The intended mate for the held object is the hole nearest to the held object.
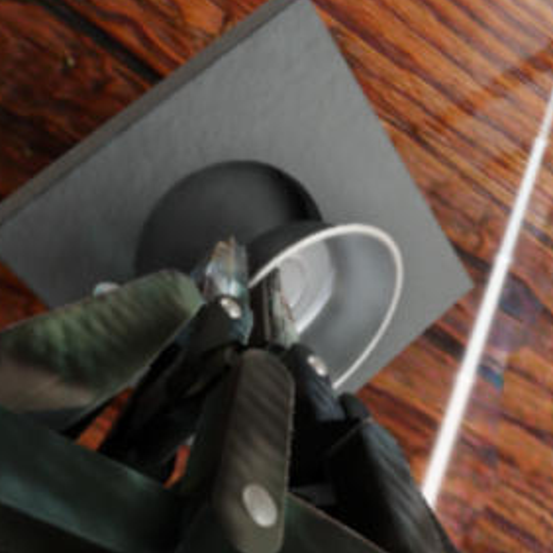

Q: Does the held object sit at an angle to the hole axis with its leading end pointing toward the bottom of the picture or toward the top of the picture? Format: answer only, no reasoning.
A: up
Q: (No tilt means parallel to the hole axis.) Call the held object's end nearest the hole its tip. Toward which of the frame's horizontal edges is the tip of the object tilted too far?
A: Toward the top edge
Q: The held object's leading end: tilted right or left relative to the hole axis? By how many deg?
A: left, 14°
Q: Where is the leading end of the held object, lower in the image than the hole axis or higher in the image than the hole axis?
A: lower
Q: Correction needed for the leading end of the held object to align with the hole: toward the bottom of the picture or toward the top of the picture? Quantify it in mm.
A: up, 8 mm
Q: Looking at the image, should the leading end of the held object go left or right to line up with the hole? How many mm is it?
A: left, 8 mm
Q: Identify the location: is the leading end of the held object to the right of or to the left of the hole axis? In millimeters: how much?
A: right, 8 mm
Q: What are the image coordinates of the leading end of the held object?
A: (270, 292)
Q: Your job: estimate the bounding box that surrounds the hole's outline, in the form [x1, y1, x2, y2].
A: [134, 160, 326, 352]
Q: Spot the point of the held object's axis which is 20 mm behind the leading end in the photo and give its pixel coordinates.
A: (306, 330)
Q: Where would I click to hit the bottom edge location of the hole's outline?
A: (237, 351)
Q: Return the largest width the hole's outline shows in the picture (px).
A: 202 px
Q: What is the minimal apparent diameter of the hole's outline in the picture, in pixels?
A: 181 px
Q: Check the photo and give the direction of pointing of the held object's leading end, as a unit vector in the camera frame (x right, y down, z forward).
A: [-0.55, -0.49, 0.68]
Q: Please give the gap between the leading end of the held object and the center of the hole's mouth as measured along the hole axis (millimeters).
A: 12 mm
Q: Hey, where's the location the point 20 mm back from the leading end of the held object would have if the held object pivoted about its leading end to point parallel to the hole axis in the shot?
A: (294, 316)
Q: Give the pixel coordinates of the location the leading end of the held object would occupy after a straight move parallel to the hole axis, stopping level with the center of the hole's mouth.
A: (258, 279)
